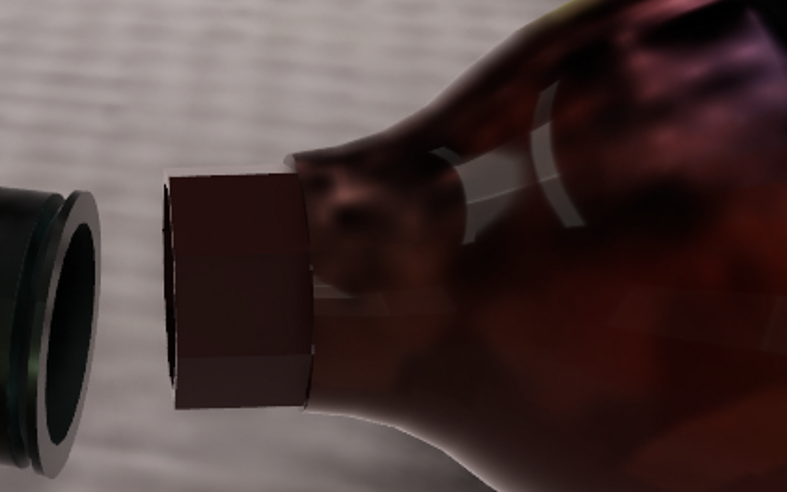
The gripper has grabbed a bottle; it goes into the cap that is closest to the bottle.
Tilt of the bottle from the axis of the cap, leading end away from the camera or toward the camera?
toward
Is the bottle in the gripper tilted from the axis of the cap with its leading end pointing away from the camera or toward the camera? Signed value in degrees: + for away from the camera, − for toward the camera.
-9.1
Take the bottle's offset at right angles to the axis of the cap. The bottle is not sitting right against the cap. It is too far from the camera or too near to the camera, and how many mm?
Too near to the camera, by 6.5 mm.
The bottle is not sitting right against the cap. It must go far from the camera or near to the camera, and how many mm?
Far from the camera, by 6.5 mm.
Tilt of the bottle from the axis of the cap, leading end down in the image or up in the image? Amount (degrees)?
down, 9.1°
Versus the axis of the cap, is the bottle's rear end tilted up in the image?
yes
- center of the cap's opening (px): [72, 332]
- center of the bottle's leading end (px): [168, 285]
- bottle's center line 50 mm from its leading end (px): [686, 266]
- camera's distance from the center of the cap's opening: 14.1 cm
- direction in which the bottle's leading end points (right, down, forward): [-1.00, 0.04, 0.03]
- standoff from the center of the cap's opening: 10.1 mm
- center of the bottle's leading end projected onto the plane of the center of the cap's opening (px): [67, 273]
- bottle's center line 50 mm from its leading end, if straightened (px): [716, 351]
